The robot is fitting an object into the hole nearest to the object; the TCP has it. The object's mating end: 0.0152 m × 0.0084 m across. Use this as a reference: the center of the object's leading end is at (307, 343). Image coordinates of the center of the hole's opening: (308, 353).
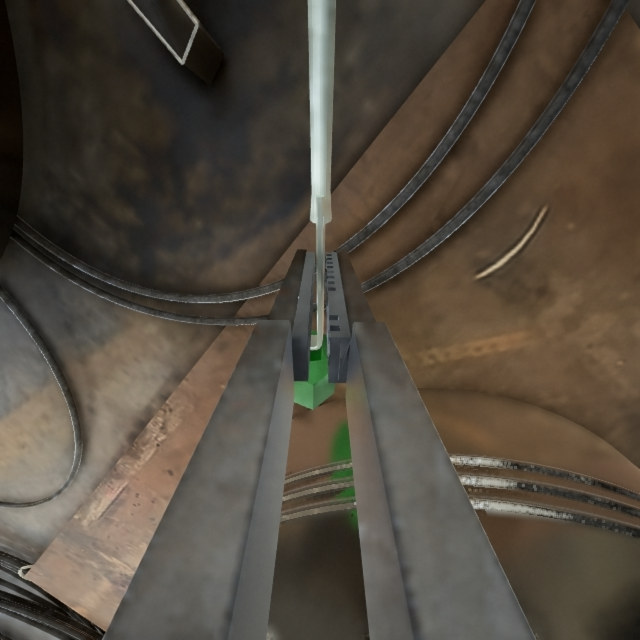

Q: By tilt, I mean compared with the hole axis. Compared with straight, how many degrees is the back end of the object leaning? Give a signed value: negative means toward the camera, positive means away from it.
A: +8°
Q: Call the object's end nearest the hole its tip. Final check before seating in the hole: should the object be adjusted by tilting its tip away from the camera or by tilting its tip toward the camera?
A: It should be adjusted by tilting its tip 8° away from the camera.
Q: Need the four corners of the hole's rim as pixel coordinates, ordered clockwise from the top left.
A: (293, 348), (321, 345), (324, 359), (295, 363)
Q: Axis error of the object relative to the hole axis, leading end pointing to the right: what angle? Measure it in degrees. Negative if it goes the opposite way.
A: 1
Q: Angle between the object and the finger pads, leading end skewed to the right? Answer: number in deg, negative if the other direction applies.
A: 1
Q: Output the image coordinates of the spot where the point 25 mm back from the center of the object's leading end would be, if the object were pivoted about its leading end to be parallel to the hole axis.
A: (306, 313)
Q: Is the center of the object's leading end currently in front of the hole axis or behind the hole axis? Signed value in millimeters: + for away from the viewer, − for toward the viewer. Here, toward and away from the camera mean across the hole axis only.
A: -3
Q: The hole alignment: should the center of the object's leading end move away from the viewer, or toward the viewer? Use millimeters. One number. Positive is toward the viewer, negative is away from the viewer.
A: -3
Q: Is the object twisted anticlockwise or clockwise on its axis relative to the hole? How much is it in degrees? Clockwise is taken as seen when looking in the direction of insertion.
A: 15 degrees clockwise
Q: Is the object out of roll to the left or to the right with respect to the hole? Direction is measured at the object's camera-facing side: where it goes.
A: left
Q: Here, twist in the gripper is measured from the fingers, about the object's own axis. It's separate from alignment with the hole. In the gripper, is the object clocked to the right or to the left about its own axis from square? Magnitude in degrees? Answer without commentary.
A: 5 degrees left
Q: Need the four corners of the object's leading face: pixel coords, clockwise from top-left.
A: (296, 335), (320, 337), (318, 351), (293, 349)
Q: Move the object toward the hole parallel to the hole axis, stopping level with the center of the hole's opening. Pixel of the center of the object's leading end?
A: (307, 359)
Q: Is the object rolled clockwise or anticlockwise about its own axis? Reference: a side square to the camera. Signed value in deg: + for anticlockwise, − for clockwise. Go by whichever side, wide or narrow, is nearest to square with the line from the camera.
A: -10
